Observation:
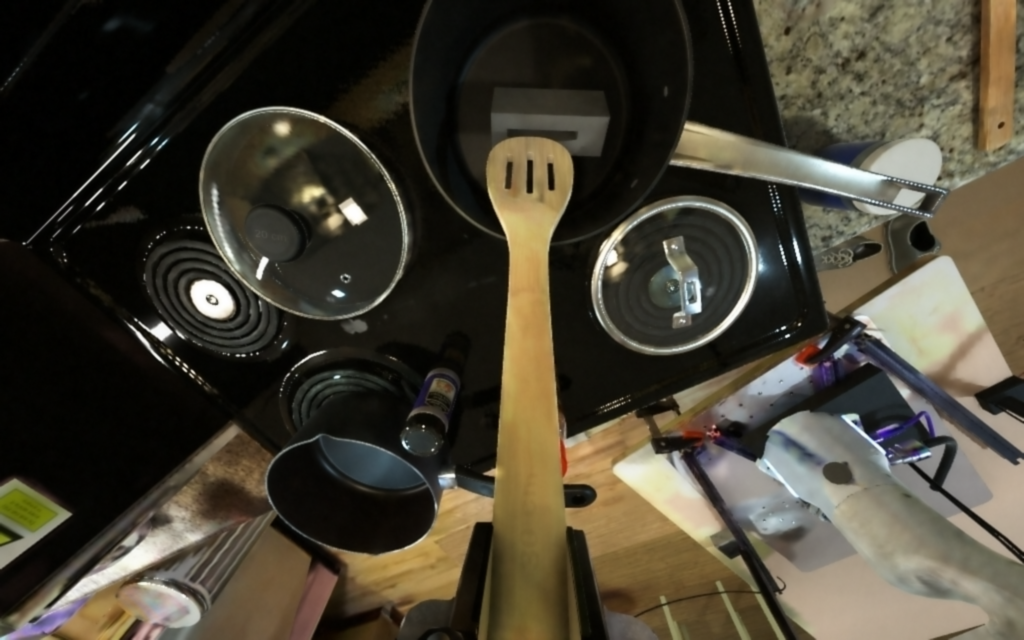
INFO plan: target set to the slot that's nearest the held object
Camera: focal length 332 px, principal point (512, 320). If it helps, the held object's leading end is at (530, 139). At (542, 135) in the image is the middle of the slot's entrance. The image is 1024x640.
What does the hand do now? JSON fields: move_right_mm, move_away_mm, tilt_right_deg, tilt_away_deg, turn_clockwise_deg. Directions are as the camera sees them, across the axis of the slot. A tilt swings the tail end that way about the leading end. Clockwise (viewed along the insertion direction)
{"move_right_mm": 8.8, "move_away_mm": 4.1, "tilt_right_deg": 0, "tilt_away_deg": 0, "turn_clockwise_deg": 0}
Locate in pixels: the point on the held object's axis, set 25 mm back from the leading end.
(530, 158)
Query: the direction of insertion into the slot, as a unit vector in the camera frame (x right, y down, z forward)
[0.04, -0.83, 0.56]
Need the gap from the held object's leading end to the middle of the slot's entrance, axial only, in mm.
12.8
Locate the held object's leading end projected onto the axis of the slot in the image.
(542, 144)
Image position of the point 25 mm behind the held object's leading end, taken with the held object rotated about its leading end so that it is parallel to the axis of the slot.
(530, 158)
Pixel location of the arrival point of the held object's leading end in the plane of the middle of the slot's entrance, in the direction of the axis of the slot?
(530, 130)
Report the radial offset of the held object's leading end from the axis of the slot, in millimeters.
9.7
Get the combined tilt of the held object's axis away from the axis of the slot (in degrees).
0
